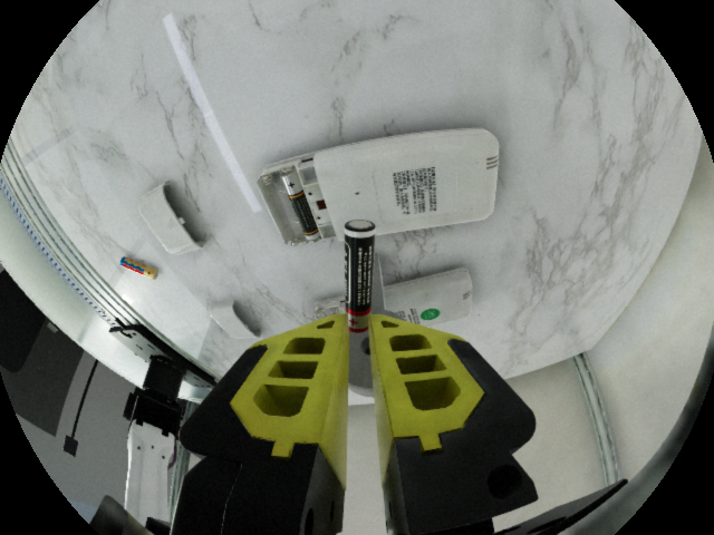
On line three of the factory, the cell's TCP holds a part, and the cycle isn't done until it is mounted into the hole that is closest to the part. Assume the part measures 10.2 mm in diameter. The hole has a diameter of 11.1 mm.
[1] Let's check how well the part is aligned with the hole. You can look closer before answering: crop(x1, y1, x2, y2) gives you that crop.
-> crop(260, 230, 450, 420)
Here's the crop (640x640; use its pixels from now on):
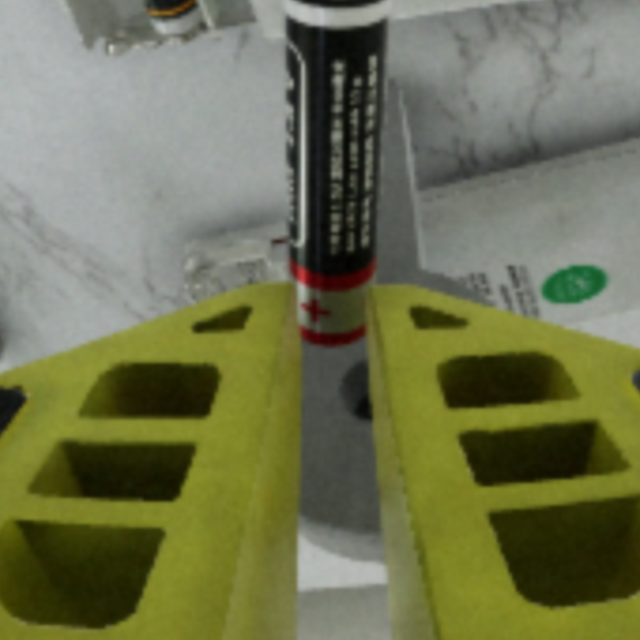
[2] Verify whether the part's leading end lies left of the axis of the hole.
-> yes
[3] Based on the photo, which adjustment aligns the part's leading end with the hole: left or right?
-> right
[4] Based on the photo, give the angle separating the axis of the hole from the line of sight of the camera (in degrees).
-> 29°
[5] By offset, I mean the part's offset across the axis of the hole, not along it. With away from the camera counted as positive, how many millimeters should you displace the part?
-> 5.3 mm
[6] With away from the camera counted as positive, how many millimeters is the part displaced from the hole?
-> -5.3 mm
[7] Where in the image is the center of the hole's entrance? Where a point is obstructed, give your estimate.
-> (375, 388)
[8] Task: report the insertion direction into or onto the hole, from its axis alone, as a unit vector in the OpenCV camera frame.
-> [0.21, 0.69, 0.69]
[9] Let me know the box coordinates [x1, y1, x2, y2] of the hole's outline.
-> [339, 357, 411, 420]
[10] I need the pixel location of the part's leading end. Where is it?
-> (331, 327)
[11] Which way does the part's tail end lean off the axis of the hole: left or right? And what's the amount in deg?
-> right, 16°
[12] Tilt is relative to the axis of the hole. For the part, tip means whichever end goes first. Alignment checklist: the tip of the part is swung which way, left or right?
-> left
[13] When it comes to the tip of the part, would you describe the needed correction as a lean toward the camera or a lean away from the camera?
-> Away
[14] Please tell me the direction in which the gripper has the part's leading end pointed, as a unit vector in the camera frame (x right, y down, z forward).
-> [-0.01, 0.87, 0.50]
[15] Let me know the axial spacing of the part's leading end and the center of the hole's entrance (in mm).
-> 28.2 mm
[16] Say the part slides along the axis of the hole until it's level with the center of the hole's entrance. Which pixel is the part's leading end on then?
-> (370, 422)
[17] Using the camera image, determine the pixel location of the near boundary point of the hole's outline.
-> (387, 418)
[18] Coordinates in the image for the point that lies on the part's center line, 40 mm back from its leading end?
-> (336, 24)
